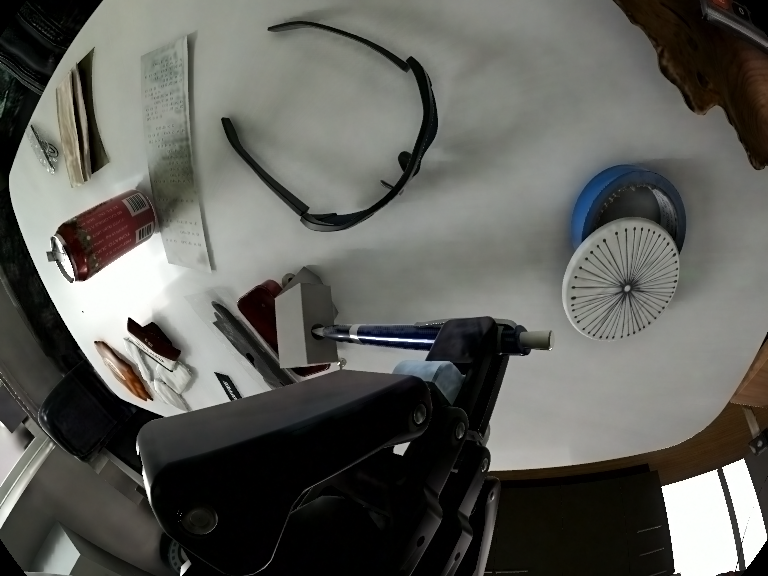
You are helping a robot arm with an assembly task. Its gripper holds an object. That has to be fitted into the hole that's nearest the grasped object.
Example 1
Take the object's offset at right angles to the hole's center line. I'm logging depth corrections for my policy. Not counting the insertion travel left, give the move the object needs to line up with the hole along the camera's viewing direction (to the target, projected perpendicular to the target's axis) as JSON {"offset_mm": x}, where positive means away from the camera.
{"offset_mm": 5.2}
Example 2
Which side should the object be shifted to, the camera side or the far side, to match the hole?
The far side, 5.2 mm.
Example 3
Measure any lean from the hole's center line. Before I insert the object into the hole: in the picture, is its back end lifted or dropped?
Dropped
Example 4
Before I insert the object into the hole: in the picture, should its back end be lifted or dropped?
Lifted
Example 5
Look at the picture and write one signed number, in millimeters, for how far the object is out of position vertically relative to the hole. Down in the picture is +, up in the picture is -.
-1.6 mm
